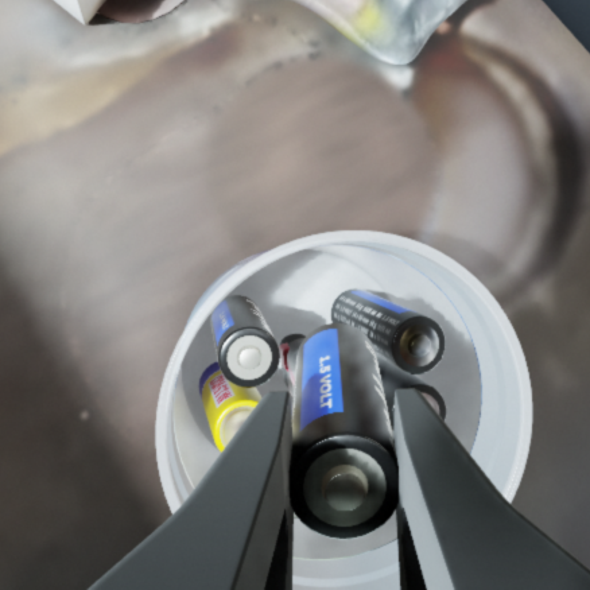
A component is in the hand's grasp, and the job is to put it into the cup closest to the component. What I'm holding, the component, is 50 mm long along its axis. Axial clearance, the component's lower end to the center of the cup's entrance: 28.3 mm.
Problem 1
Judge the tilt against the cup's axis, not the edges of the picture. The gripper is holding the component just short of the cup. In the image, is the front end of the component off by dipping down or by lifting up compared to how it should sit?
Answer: up

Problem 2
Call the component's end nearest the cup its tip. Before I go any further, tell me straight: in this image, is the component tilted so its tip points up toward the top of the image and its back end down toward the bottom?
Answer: Yes

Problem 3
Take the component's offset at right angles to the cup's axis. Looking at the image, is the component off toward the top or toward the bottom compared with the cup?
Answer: It's off toward the top of the image.

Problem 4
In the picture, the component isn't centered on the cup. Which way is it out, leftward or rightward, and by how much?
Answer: Leftward, 10.1 mm

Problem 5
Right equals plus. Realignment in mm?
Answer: 10.1 mm

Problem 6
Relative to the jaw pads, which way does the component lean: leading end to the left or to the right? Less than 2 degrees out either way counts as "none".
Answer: none

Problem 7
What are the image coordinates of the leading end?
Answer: (336, 360)

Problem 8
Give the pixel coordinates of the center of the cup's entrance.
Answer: (353, 424)

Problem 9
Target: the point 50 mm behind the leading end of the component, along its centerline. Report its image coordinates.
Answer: (345, 492)

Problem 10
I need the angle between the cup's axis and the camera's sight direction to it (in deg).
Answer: 20 degrees

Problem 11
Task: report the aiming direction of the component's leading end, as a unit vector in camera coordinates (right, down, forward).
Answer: [-0.03, -0.14, 0.99]

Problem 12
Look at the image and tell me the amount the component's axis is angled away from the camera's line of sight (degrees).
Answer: 18 degrees
